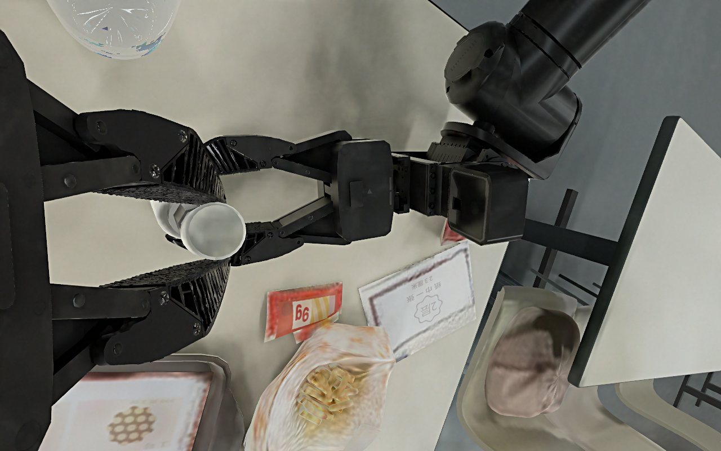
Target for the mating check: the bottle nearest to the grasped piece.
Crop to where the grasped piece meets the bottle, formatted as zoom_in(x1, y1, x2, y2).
zoom_in(140, 180, 240, 280)
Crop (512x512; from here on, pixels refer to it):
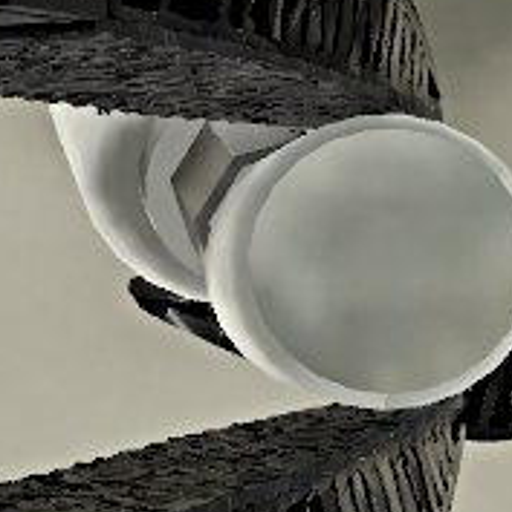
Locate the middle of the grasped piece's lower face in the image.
(351, 264)
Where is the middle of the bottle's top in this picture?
(299, 228)
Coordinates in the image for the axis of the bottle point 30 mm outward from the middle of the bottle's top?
(350, 291)
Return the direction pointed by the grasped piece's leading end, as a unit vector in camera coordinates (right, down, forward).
[-0.50, 0.02, 0.87]
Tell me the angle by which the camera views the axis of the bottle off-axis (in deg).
16°
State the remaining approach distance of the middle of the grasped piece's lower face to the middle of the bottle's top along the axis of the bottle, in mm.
30 mm
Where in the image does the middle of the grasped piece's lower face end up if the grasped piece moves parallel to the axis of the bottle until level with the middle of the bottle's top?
(300, 203)
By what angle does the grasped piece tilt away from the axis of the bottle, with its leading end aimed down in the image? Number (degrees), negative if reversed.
+14
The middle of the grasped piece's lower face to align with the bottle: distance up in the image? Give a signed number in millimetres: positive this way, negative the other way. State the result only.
-3
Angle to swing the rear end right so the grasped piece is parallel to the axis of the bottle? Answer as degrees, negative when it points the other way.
+1
